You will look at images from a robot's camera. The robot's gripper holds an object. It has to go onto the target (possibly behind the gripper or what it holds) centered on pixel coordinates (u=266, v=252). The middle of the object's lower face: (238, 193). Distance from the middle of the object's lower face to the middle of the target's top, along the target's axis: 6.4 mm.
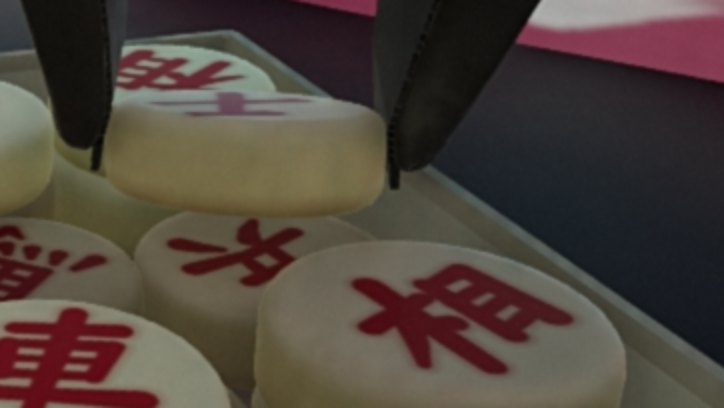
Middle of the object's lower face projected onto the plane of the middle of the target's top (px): (234, 250)
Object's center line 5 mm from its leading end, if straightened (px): (241, 148)
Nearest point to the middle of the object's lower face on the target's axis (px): (271, 195)
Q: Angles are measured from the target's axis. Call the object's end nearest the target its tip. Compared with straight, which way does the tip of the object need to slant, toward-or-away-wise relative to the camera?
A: Away from the camera
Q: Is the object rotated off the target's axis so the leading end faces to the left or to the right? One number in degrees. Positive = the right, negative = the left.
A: +1
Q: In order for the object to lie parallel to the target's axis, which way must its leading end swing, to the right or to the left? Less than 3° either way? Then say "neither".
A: neither
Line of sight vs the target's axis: 63°
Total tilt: 14°
